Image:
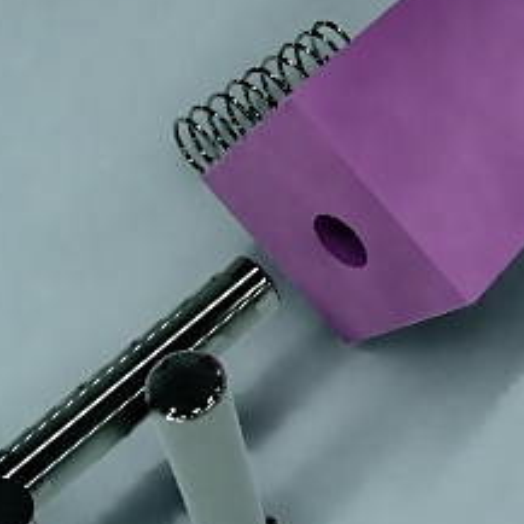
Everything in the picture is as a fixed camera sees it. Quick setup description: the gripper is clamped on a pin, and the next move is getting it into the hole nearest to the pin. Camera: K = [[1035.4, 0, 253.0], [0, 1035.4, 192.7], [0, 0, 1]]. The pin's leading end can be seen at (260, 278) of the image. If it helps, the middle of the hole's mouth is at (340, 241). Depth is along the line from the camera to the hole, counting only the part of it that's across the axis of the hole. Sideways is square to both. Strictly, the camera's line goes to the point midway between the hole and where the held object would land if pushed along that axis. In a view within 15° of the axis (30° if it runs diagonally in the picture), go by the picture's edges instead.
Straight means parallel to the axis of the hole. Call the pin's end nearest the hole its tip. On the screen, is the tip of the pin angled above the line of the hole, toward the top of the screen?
No

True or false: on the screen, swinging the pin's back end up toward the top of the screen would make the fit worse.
True

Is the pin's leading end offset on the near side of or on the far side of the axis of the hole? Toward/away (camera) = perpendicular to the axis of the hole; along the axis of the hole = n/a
Far side

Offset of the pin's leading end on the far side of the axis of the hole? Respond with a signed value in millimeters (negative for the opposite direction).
2.3

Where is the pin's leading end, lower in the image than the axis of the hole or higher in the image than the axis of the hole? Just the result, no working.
Higher

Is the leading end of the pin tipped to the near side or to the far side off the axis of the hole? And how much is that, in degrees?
Near side, 5°

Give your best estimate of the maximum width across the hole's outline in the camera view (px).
68 px

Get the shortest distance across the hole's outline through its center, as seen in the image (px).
32 px

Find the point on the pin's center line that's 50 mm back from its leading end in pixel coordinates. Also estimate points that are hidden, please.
(34, 468)

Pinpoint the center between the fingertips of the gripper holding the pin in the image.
(26, 499)

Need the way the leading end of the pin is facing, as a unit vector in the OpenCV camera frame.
[0.73, -0.58, 0.36]

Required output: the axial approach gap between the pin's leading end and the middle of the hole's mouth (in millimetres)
15.6 mm

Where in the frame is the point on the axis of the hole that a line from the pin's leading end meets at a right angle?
(284, 296)

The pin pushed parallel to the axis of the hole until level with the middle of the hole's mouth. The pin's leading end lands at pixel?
(316, 225)

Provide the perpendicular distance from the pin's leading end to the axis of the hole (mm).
5.7 mm
